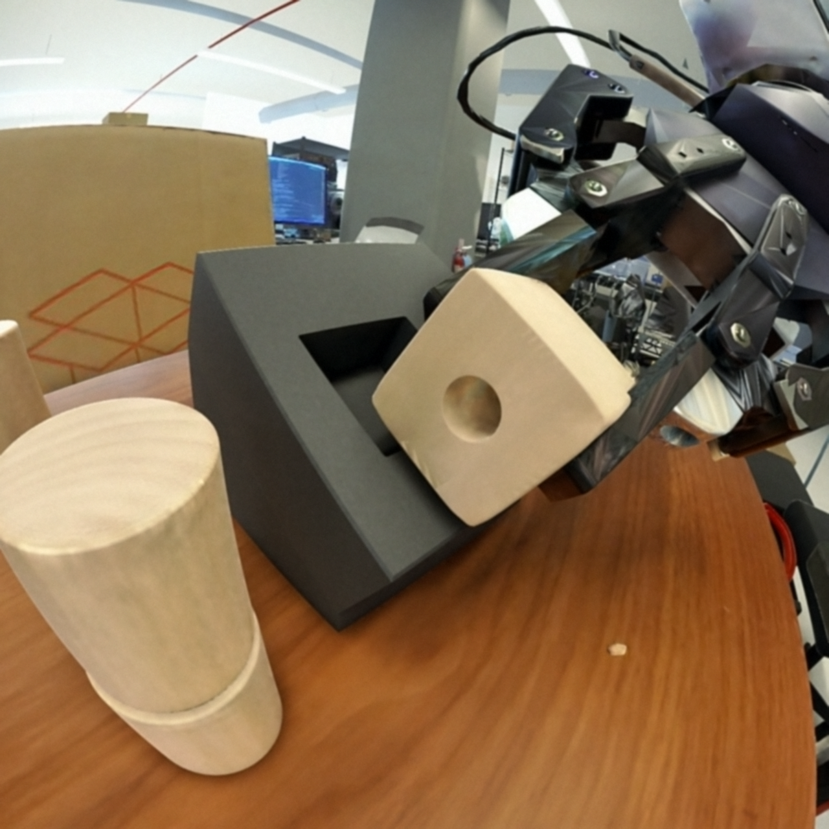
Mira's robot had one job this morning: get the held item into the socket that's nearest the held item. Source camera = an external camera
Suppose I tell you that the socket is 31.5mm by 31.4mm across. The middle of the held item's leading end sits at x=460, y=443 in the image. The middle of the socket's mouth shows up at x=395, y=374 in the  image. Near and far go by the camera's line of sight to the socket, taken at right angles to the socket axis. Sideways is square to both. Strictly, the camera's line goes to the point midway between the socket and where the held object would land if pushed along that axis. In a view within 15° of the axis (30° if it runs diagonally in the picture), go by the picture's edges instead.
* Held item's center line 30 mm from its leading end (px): x=570, y=334
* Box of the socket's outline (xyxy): [297, 315, 483, 459]
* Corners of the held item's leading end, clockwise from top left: x=365, y=400, x=455, y=377, x=535, y=477, x=465, y=536
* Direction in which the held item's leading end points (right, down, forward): [-0.52, 0.61, 0.60]
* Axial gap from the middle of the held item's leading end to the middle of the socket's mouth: 2.7 mm
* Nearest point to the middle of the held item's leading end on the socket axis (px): x=400, y=365
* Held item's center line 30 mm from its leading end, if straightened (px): x=561, y=336
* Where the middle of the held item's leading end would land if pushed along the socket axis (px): x=453, y=450
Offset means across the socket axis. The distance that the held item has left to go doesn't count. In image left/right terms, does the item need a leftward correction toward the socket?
Yes
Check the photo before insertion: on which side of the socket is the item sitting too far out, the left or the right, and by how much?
The right, 19.0 mm
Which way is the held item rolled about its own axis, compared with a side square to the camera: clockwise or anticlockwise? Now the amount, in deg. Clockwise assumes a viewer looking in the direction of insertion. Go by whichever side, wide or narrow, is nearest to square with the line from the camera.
Clockwise, 10°
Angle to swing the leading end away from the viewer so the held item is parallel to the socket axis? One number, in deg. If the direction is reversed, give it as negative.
7
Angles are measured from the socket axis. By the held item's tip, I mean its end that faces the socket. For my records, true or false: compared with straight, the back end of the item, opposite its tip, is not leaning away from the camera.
False
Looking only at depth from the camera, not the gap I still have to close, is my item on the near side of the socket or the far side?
It's on the near side.
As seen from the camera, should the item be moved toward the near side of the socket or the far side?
far
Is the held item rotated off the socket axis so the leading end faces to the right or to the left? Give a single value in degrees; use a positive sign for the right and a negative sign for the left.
-3
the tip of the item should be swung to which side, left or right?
right
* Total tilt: 7°
